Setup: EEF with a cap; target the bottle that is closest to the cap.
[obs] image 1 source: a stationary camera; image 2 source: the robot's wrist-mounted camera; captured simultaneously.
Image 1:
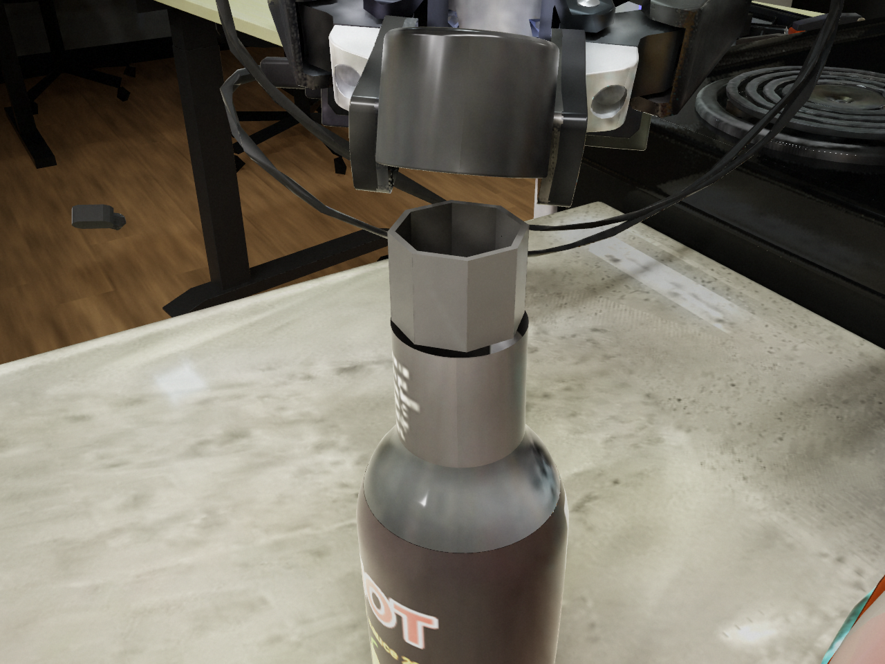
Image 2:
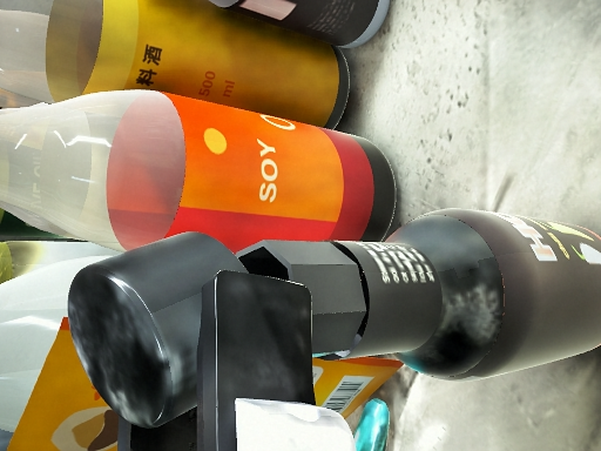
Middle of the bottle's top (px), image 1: (458,228)
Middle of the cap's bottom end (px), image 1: (461,170)
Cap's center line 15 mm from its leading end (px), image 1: (468,90)
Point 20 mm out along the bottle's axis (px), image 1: (459,131)
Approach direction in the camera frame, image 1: [0.00, 0.85, 0.53]
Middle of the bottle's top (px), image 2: (258,302)
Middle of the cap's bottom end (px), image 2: (211,305)
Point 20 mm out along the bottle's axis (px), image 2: (180,305)
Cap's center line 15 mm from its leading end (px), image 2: (154,332)
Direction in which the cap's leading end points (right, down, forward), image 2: [0.66, -0.26, 0.71]
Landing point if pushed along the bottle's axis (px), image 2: (257,303)
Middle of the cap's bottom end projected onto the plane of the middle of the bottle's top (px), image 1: (460,228)
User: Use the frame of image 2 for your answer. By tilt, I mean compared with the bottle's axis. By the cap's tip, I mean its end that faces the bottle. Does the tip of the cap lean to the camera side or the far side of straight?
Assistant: It leans to the far side, by 3.6°.
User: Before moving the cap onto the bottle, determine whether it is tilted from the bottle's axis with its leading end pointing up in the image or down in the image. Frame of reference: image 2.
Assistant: Up
